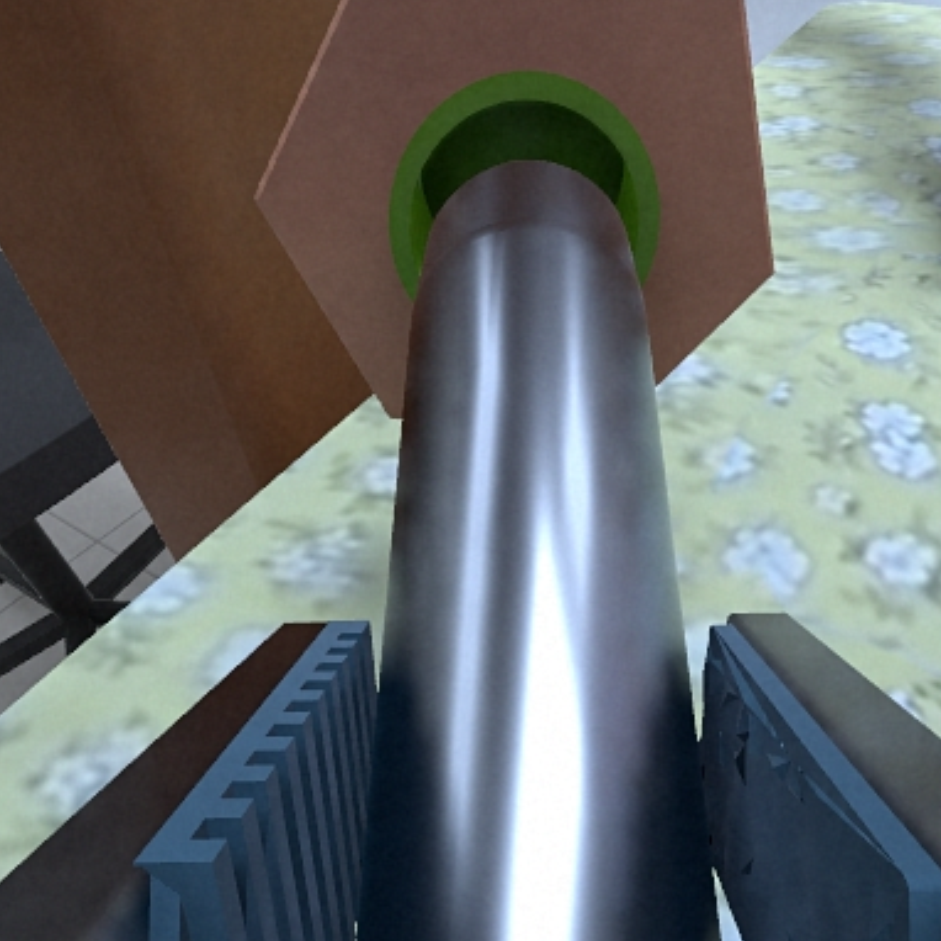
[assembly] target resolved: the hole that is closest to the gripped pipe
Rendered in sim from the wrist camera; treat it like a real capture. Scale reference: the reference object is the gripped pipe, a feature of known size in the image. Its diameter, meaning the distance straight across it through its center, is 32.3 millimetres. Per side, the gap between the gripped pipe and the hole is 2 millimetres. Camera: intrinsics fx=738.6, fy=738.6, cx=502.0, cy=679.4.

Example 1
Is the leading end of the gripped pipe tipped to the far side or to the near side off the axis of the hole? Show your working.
Leading end at [526, 260]
50 mm back along its center line: [530, 532]
If it were straight, that would be at [533, 482]
The difference has a component of 53.2 px to the far side
At about 6.73 px/mm, that's 53.2 / 6.73 = 7.9 mm
Its back end leans asin(7.9 / 50) = 9° that way, so its leading end points to the near side
Answer: Near side
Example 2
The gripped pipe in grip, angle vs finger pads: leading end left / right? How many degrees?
0 deg
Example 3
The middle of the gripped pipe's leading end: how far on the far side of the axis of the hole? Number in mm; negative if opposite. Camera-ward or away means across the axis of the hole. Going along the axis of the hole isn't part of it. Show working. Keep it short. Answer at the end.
Leading end at [526, 260], hole at [523, 238]
Gap along the axis ≈ 11.3 mm
Pushed straight in, it lands at [525, 225]
Its miss has a component of 12.6 px to the near side
Scale that way ≈ 6.76 px/mm
Offset = 12.6 / 6.76 = 1.9 mm
Answer: -1.9
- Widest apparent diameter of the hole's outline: 248 px
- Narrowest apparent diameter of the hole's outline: 228 px
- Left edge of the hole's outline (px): [410, 245]
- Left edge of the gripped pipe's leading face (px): [428, 265]
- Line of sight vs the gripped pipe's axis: 34 deg
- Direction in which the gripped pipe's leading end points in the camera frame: [0.00, -0.90, 0.44]
